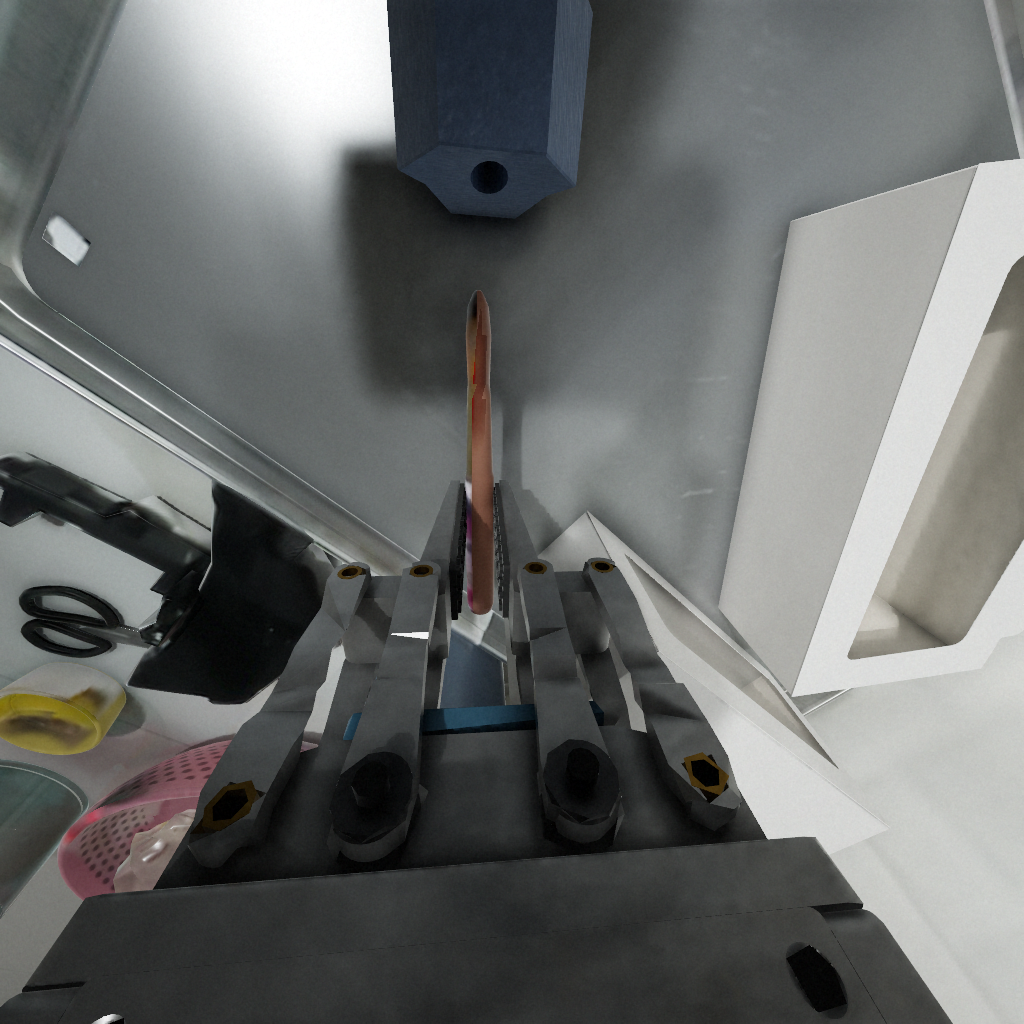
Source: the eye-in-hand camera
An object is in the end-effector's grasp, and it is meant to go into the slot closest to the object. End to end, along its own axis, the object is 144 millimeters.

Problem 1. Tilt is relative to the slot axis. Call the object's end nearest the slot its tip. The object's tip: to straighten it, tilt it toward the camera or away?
Toward, by 4°.
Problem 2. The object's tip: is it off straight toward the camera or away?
Away, by 4°.
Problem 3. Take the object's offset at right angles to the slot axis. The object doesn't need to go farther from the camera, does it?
Yes, it does.
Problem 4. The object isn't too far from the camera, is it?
No, it isn't.
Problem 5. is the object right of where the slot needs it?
no
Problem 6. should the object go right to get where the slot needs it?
yes
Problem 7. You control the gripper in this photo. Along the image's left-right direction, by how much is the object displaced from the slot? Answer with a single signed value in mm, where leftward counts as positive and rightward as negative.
+3 mm
